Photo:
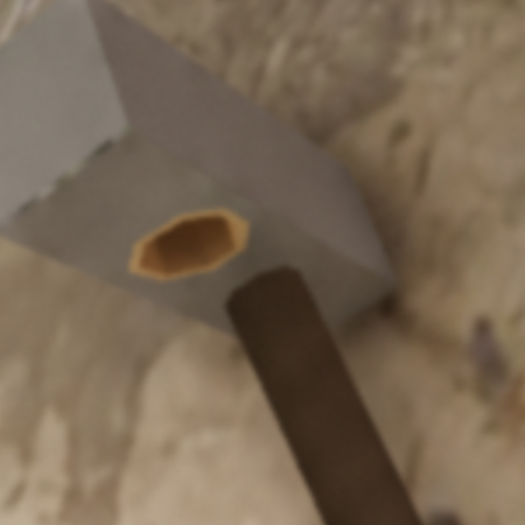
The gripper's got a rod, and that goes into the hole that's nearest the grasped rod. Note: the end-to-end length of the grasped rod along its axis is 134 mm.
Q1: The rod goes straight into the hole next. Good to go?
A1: Not yet. Swing the rod's rear end 5° left and 8° to the near side, pivoting on its leading end. Shift the rod 7.7 mm left and 2.3 mm to the near side. Then guide it straight in.
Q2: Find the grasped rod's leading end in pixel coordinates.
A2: x=262, y=288
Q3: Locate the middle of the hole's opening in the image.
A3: x=189, y=247
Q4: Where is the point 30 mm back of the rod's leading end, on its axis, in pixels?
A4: x=349, y=473
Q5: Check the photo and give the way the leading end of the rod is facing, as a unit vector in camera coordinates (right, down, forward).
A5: [-0.43, -0.85, 0.31]
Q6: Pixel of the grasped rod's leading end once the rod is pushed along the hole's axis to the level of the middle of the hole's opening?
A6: x=243, y=237
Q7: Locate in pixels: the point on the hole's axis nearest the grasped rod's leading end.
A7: x=207, y=298
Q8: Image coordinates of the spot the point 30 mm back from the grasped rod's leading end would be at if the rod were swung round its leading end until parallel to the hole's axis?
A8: x=330, y=470
